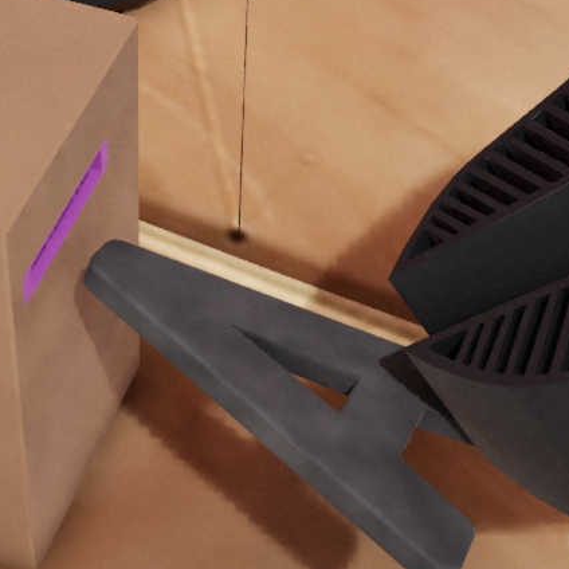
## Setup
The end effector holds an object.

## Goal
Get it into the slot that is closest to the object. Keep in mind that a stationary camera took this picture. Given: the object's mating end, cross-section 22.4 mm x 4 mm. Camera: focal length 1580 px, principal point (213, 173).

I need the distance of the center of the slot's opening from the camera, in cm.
20.5 cm

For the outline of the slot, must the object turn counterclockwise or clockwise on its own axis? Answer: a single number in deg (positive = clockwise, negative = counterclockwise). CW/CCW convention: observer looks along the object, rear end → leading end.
-14.7

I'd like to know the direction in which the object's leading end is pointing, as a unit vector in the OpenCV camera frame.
[-0.86, -0.49, 0.17]

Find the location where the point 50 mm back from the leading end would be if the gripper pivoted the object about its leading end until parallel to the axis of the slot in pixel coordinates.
(470, 366)

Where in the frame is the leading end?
(94, 258)

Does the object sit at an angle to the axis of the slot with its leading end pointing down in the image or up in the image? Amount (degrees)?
up, 13.9°

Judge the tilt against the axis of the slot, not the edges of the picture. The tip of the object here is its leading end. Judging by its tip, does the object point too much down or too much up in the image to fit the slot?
up

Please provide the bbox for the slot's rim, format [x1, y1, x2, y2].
[29, 148, 101, 293]

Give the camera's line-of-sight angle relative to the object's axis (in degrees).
78.2°

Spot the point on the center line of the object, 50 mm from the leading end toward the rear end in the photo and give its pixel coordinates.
(433, 456)

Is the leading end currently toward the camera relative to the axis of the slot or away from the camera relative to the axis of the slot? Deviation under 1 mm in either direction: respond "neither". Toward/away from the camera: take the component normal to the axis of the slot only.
away

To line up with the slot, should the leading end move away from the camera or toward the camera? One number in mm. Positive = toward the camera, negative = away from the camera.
2.6

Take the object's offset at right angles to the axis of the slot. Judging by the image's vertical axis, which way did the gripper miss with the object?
Down

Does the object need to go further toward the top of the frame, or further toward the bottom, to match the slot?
Further toward the top

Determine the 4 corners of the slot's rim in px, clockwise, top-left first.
(100, 148), (101, 173), (31, 293), (29, 269)

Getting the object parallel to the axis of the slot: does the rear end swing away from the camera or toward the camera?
toward

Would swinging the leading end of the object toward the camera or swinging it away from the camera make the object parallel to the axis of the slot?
away

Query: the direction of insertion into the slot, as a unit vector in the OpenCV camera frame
[-0.94, -0.26, 0.22]

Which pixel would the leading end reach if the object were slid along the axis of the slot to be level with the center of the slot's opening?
(64, 249)
